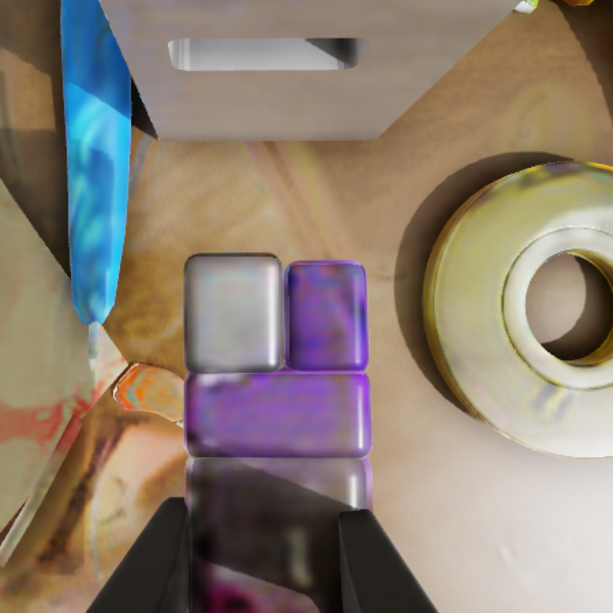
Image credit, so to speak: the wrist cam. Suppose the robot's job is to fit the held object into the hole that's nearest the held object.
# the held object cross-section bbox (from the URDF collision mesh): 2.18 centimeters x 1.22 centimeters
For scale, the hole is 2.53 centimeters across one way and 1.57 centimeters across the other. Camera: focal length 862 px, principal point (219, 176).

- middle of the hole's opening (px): (267, 55)
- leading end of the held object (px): (271, 253)
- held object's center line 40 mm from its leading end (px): (277, 594)
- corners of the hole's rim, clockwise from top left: (166, 38), (374, 37), (354, 69), (173, 70)
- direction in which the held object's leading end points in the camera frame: [-0.01, -0.99, 0.13]
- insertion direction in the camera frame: [0.00, -0.99, 0.12]
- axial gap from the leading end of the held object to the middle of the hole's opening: 25.9 mm
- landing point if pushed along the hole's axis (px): (269, 48)
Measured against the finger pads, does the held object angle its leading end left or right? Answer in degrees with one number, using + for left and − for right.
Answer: -0.7
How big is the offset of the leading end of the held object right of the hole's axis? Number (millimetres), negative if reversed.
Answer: 0.3
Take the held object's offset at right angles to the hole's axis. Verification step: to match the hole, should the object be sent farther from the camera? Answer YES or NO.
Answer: YES
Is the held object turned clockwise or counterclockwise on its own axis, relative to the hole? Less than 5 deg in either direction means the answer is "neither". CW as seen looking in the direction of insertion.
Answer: neither
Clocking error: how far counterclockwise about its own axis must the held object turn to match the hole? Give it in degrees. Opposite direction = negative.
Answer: -3.3
